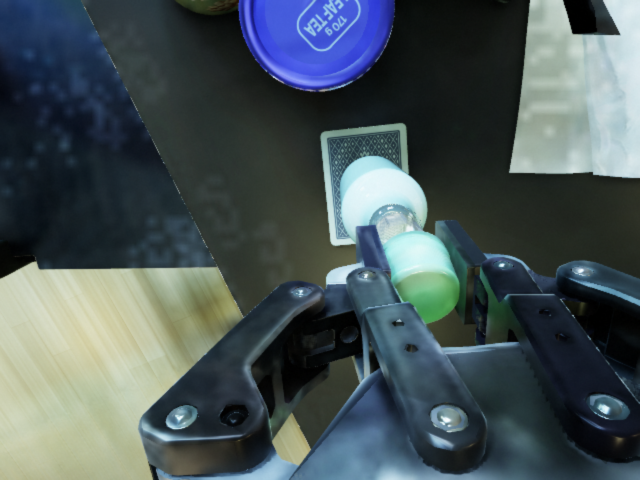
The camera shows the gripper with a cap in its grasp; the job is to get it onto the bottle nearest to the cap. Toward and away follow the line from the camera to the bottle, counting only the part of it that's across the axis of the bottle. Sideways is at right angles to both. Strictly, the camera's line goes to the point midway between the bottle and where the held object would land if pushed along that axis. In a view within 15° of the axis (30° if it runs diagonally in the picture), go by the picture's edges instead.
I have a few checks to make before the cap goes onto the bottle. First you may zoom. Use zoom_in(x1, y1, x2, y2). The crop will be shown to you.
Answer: zoom_in(330, 180, 480, 330)
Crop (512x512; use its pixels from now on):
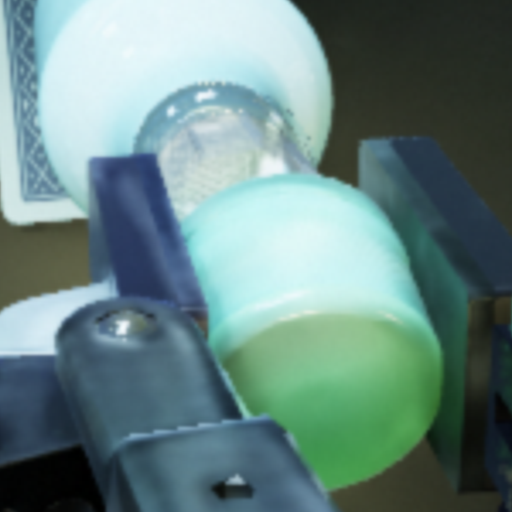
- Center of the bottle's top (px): (242, 218)
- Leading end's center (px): (276, 276)
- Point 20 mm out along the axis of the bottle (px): (268, 267)
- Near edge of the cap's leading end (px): (224, 186)
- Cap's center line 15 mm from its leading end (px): (305, 365)
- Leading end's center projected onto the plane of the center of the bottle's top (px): (238, 205)
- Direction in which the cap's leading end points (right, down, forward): [-0.01, -0.53, 0.85]

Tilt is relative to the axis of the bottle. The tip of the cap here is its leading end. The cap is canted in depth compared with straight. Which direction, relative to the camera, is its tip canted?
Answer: Toward the camera

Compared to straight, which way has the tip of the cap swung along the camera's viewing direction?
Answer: Toward the camera
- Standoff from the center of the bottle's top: 28.6 mm
